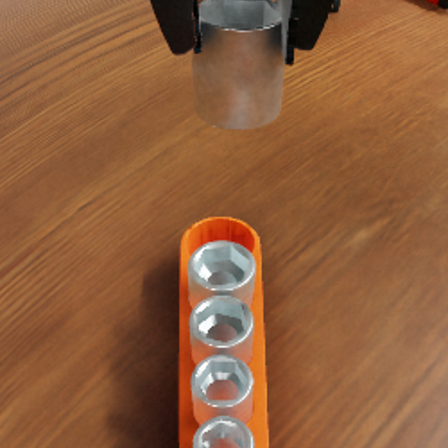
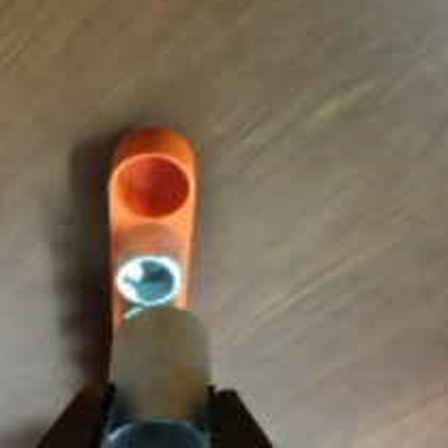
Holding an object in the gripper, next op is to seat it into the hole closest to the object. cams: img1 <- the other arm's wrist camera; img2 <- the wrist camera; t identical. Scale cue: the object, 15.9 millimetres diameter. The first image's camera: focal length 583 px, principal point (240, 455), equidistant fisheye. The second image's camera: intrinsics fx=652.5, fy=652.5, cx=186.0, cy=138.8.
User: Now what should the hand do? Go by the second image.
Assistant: Move the object 3.1 mm to the left and 2.3 mm nearer to the camera. Then push it straight in.
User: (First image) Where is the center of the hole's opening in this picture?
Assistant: (220, 241)
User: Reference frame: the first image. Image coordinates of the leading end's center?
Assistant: (237, 107)
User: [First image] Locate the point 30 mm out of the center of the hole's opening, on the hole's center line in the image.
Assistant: (219, 141)
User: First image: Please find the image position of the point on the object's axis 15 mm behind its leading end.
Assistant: (239, 38)
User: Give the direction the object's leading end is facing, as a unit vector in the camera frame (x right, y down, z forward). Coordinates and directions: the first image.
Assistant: [-0.03, 0.37, 0.93]
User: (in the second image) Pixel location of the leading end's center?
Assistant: (161, 338)
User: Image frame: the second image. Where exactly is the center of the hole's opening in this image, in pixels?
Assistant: (151, 188)
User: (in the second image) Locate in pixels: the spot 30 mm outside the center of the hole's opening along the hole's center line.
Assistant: (145, 285)
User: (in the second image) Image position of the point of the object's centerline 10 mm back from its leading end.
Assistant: (160, 389)
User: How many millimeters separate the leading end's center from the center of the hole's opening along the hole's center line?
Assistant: 39.8 mm
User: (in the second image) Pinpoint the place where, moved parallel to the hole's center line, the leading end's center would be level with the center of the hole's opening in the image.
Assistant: (165, 197)
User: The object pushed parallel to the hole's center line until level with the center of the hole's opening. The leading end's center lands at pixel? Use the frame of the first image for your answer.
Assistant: (233, 248)
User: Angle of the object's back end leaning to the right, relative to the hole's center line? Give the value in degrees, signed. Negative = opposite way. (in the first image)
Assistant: 0
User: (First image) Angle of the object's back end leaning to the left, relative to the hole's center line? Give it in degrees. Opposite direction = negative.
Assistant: 0
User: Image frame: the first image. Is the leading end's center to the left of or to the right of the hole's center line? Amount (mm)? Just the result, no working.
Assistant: 3.2 mm right
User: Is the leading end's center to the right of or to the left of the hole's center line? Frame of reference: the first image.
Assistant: right
